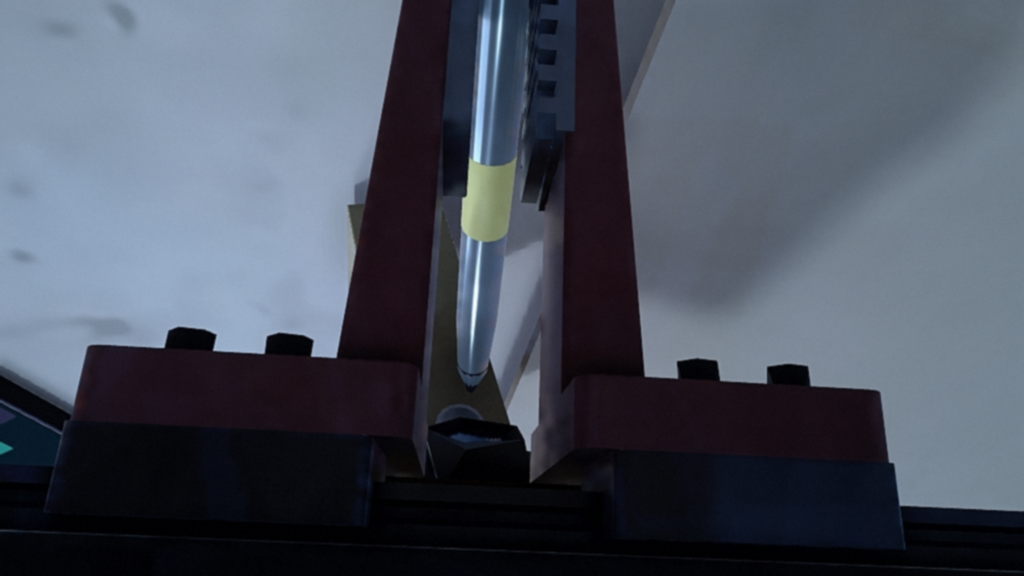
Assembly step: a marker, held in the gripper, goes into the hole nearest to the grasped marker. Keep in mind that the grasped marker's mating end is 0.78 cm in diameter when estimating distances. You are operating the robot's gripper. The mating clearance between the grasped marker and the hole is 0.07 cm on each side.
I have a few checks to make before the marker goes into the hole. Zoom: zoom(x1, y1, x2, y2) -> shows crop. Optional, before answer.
zoom(380, 280, 540, 440)
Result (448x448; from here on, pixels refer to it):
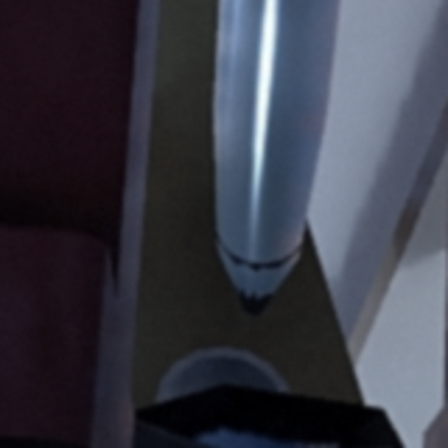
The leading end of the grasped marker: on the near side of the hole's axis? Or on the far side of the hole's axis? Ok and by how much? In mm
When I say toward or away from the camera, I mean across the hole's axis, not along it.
Far side, 8.2 mm
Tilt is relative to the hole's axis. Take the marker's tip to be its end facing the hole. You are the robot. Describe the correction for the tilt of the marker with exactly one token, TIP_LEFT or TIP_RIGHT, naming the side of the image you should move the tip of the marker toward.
TIP_LEFT
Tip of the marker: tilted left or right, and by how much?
Right by 3°
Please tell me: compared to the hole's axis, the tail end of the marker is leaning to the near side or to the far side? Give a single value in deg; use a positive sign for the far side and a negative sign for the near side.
-1
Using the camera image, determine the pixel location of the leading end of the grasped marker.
[254, 304]
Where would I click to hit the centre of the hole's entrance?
[224, 404]
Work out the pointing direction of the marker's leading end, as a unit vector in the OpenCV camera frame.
[-0.09, 0.68, 0.72]
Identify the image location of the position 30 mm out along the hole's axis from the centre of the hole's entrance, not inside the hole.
[264, 169]
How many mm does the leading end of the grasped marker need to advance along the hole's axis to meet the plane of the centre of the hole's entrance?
3.0 mm
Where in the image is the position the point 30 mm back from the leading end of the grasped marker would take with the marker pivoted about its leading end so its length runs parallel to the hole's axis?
[297, 61]
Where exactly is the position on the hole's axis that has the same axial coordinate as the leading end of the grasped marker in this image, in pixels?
[228, 383]
